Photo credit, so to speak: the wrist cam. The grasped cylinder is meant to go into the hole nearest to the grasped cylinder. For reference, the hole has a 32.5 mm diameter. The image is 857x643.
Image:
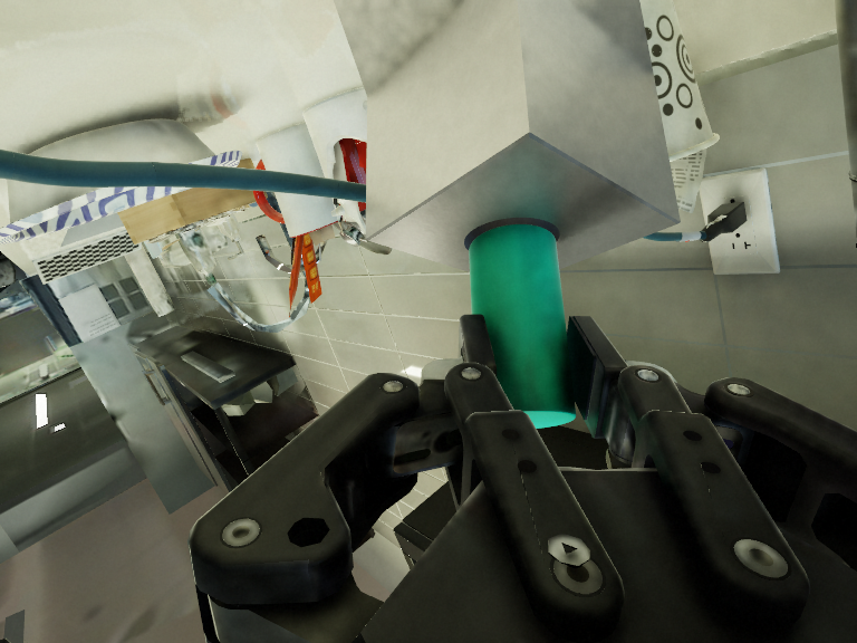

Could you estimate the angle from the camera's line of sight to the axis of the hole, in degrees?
65
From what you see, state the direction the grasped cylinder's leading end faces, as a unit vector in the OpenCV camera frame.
[-0.02, -0.93, 0.37]
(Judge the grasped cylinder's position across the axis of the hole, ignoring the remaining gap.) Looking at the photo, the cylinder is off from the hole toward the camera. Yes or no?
No
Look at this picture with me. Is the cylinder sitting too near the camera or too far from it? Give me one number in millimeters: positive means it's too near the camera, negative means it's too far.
-2 mm
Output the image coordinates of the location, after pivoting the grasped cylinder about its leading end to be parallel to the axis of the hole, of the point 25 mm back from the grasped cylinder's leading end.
x=516, y=314
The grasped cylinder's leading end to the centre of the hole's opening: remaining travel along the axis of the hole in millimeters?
1 mm
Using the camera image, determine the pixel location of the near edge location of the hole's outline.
x=509, y=217
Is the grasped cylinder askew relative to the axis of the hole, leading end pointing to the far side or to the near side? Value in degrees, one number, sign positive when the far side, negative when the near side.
5
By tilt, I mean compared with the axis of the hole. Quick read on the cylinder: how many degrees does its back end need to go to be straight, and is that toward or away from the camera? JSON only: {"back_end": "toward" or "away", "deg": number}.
{"back_end": "away", "deg": 5}
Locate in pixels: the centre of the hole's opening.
x=511, y=240
